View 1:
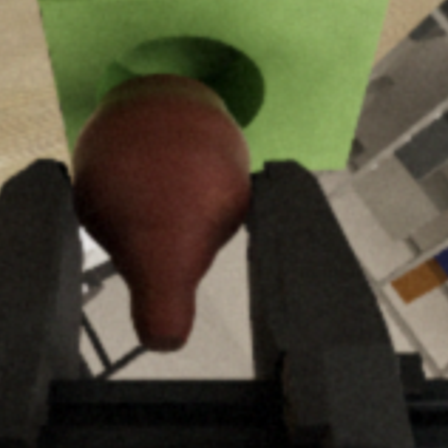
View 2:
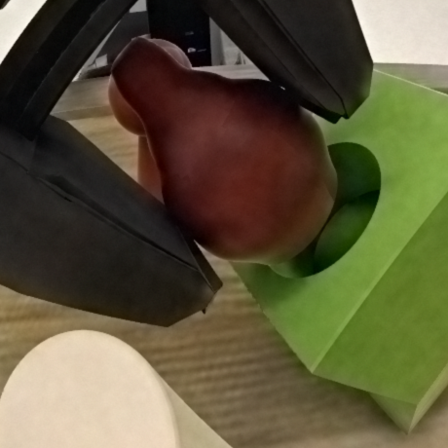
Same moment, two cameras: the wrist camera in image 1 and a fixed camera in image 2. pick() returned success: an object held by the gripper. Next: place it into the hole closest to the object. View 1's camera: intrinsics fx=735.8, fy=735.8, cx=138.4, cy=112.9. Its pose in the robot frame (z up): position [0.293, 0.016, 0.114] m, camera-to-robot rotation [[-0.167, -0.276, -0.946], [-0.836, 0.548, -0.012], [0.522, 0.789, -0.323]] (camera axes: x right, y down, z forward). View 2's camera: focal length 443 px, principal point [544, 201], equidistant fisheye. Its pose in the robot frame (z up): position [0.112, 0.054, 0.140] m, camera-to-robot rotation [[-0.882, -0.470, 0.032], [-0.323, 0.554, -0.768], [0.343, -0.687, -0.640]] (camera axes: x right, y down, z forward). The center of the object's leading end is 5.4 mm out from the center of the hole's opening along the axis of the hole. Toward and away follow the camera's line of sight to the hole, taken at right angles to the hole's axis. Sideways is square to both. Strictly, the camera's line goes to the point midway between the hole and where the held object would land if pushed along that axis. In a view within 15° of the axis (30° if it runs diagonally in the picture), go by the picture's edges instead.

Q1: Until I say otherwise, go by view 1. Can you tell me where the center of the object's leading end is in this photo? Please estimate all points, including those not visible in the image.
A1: [160, 120]

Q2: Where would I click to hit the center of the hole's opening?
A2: [180, 97]

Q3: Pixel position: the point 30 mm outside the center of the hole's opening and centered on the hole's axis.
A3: [186, 229]

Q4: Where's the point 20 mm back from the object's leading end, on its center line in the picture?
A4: [161, 207]

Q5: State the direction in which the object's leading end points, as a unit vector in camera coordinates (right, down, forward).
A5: [0.01, -0.75, 0.66]

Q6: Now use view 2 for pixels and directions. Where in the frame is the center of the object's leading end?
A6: [288, 207]

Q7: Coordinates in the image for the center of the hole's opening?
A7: [315, 205]

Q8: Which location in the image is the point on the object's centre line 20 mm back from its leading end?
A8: [220, 149]

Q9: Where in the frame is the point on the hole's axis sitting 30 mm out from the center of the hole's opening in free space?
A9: [219, 114]

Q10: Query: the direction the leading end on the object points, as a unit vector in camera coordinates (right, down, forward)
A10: [0.24, 0.51, 0.83]

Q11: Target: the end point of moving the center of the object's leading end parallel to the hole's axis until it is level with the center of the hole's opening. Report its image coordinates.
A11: [304, 220]

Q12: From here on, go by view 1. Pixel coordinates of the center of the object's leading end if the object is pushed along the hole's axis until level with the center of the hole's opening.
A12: [159, 99]

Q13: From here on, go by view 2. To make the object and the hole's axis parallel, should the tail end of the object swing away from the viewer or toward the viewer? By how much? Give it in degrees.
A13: Toward, 1 deg
